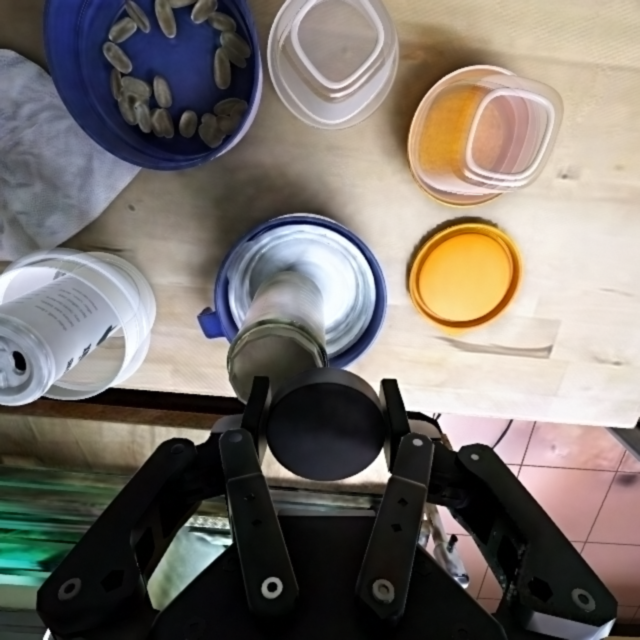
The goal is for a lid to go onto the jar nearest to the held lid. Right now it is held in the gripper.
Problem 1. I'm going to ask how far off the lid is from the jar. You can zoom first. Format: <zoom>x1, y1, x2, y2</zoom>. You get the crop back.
<zoom>100, 180, 460, 540</zoom>
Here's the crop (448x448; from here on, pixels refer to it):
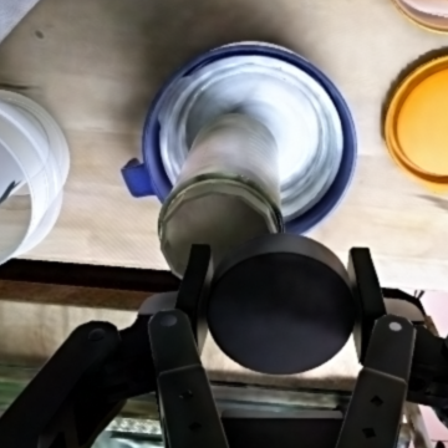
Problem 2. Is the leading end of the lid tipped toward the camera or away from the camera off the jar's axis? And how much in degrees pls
0.0 degrees
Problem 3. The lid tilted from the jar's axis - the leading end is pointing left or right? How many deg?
0.7 degrees right
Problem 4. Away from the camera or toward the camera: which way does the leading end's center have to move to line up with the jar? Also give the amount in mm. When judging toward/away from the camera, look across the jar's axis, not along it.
9.0 mm toward
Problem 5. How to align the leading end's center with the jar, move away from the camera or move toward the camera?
Toward
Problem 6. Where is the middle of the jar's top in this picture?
[218, 244]
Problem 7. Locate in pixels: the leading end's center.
[280, 295]
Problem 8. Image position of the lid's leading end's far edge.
[274, 351]
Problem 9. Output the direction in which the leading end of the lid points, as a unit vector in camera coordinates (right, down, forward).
[0.01, -0.37, 0.93]
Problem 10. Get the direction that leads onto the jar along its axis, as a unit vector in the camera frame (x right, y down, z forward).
[0.00, -0.37, 0.93]
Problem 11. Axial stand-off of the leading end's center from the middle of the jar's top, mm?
16.6 mm
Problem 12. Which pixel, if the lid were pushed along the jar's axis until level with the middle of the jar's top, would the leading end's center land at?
[279, 269]
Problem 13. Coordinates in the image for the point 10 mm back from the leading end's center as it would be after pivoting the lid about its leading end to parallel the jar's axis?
[281, 312]
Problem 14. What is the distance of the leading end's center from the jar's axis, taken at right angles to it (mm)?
25.5
